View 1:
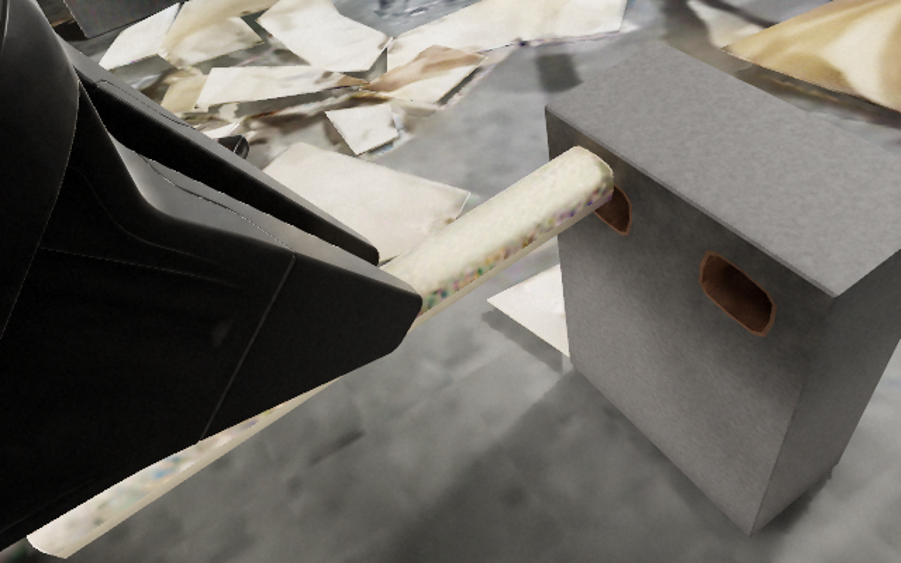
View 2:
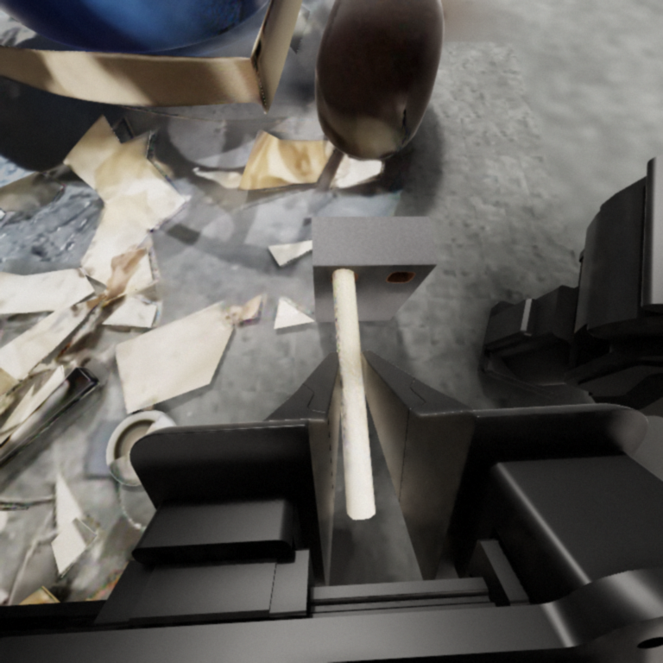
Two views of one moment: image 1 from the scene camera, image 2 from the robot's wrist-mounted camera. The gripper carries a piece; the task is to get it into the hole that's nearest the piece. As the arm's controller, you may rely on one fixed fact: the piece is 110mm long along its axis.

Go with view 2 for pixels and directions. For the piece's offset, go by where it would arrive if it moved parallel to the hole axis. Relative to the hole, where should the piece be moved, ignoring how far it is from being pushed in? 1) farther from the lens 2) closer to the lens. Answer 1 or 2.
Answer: 1
